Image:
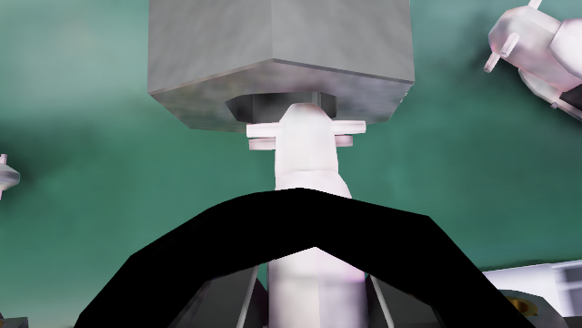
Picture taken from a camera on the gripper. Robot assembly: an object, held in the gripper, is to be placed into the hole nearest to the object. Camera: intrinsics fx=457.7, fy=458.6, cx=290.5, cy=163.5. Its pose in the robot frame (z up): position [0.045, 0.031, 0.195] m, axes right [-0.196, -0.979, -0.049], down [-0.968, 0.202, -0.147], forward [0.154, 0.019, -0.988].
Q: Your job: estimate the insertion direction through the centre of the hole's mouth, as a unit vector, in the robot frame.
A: [0.99, -0.17, 0.00]
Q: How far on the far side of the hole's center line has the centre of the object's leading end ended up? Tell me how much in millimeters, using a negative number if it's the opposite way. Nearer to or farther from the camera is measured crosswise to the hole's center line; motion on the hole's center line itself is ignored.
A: -7.3
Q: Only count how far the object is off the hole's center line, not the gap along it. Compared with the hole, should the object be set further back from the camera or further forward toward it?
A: Further back
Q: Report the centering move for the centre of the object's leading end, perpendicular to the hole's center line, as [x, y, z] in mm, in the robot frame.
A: [0.9, 5.2, -7.1]
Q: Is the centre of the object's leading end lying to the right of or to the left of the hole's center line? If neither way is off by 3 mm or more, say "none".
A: Right
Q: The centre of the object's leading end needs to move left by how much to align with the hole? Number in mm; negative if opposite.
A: 5.0
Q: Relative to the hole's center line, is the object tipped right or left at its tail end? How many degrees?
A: 1° right
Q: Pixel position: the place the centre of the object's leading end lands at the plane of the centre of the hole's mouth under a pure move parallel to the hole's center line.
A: [301, 102]
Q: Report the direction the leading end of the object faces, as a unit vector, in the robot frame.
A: [0.99, -0.15, 0.00]
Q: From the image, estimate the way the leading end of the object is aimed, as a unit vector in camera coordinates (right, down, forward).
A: [-0.05, -0.99, 0.15]
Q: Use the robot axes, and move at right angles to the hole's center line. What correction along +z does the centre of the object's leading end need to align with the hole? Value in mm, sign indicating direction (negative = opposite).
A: -7.1
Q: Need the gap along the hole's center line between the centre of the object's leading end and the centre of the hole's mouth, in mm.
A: 2.1
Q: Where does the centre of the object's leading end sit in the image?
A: [301, 109]
